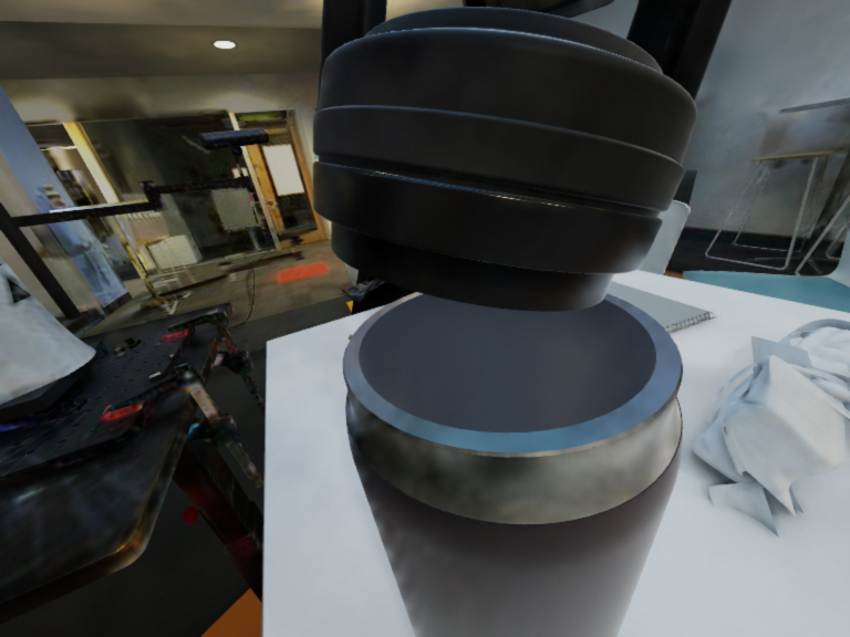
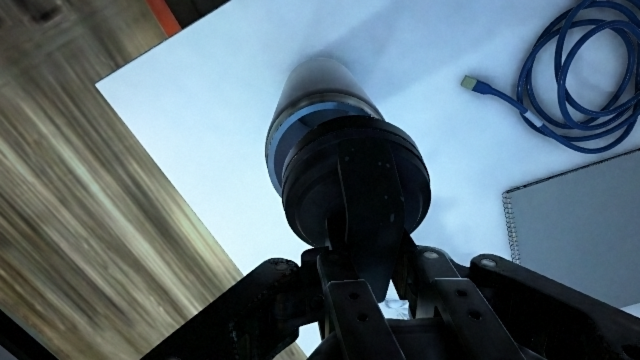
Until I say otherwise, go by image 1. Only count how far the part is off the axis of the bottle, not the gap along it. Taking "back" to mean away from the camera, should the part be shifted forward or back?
forward

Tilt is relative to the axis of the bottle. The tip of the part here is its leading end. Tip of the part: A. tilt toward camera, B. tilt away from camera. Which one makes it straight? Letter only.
B

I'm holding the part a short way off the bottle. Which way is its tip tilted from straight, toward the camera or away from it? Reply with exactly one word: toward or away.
toward

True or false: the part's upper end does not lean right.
false

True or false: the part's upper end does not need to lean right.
true

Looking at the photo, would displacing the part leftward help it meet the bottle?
No
